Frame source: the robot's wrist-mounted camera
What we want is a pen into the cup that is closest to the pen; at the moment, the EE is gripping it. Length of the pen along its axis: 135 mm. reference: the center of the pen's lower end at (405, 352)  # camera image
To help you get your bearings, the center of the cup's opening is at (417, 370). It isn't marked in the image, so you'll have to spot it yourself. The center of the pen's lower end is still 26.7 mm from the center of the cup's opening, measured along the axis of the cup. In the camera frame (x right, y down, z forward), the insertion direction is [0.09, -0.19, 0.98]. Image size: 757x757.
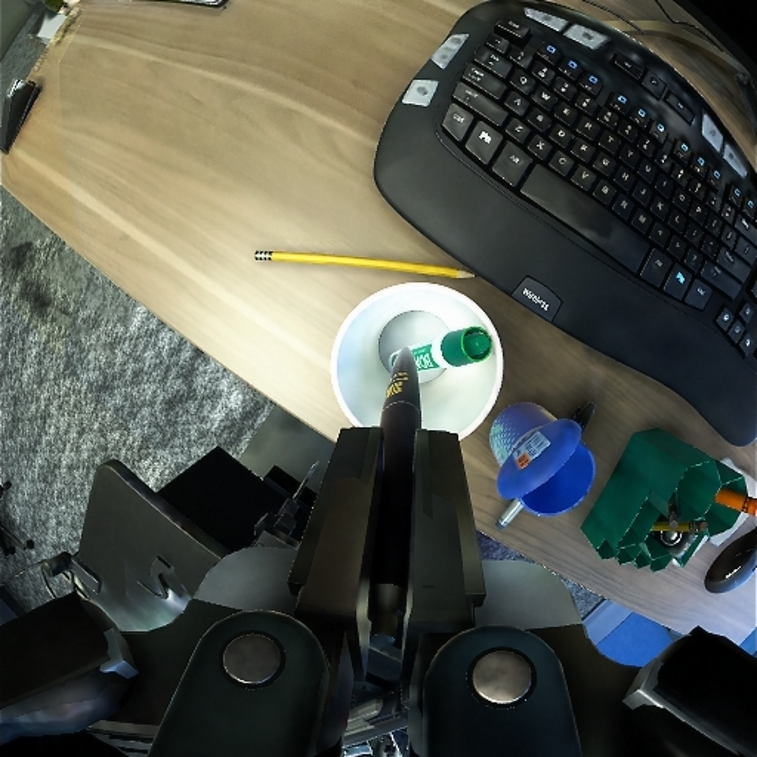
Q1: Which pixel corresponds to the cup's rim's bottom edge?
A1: (415, 447)
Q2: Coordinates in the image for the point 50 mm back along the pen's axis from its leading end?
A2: (403, 392)
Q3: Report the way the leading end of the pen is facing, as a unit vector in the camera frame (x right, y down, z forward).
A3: [0.08, -0.31, 0.95]
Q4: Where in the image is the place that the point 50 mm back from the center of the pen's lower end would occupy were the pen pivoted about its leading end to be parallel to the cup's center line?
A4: (402, 372)
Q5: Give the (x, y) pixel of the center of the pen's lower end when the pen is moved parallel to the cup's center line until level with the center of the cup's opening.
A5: (406, 346)
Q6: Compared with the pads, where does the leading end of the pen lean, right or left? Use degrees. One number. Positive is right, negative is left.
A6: 0
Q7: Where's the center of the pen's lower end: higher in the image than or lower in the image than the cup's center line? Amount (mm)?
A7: Higher, 12.1 mm
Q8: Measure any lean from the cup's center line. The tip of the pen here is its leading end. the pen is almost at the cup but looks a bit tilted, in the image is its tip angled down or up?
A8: its tip is angled up.
